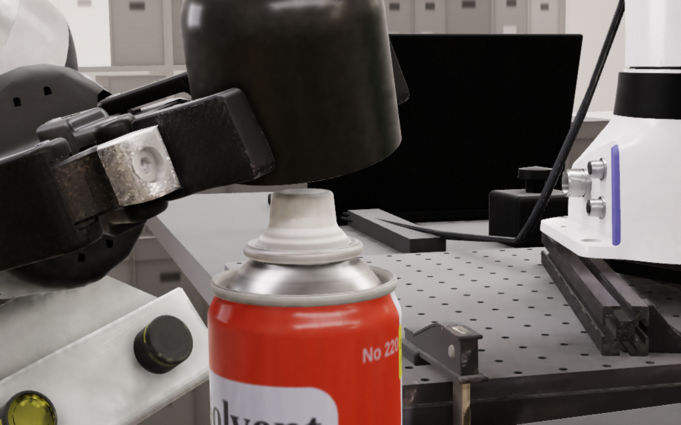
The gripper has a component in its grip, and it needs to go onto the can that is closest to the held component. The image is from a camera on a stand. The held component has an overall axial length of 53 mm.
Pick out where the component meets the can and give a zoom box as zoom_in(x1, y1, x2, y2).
zoom_in(100, 0, 390, 290)
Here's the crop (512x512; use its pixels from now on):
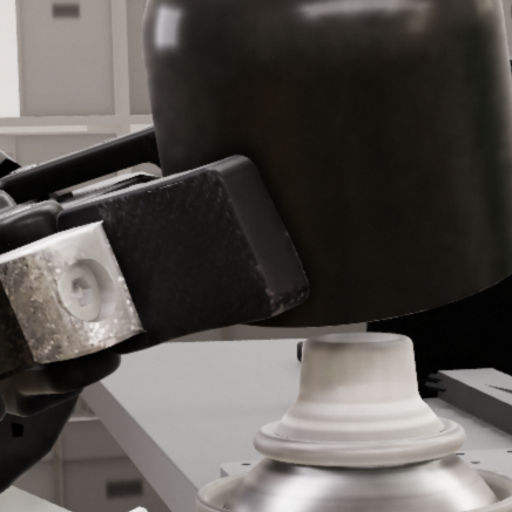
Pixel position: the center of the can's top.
(358, 337)
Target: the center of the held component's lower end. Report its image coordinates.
(357, 264)
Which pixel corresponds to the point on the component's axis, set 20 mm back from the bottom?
(338, 135)
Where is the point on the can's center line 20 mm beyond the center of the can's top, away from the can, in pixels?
(355, 205)
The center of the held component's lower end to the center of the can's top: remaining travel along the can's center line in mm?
11.4 mm
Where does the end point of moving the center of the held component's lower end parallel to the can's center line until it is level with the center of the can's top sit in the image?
(358, 340)
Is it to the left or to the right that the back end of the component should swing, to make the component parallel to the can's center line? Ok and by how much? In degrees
7° right
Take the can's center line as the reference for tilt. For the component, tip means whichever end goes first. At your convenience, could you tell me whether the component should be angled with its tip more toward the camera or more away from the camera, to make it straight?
Toward
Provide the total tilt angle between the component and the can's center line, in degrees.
15
